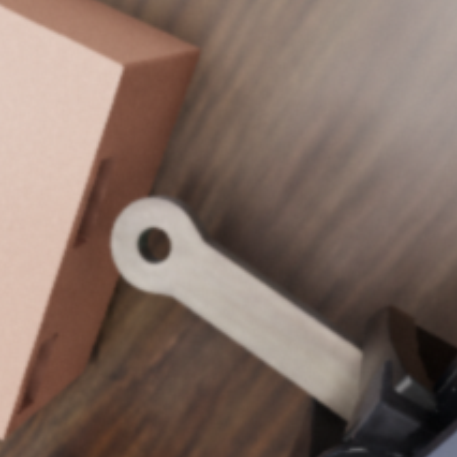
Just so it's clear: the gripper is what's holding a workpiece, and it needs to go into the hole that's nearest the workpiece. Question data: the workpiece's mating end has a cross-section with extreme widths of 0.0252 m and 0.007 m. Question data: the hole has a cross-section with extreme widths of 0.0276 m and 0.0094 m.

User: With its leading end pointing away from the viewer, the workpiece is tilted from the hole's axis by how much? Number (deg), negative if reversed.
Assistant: 0

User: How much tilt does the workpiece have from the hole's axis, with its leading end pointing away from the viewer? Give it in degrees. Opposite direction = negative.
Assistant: 0

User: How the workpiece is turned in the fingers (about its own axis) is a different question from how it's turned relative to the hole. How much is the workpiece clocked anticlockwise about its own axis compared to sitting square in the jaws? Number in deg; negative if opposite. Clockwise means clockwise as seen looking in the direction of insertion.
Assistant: -12

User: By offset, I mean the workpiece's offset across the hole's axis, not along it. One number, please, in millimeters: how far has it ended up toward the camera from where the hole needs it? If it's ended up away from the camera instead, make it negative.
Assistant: -4 mm

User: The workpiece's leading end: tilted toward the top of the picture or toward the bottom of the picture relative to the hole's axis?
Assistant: Up

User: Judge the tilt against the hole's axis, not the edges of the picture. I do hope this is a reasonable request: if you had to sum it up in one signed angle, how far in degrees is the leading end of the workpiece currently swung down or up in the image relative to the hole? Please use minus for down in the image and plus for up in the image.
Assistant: +6°

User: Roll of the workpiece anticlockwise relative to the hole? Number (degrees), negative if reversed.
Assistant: -11

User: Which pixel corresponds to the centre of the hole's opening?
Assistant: [94, 202]

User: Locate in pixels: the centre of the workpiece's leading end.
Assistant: [121, 218]

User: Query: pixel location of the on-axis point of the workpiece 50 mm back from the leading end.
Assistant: [276, 326]

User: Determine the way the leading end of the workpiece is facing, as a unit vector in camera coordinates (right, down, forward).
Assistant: [-0.79, -0.54, 0.29]

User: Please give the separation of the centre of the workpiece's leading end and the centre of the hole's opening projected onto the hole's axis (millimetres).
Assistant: 7 mm

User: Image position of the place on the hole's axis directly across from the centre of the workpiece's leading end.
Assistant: [118, 215]

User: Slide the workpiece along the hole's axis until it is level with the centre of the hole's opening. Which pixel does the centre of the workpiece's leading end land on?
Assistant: [98, 205]

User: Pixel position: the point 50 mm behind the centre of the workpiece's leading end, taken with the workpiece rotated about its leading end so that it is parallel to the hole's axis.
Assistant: [287, 310]
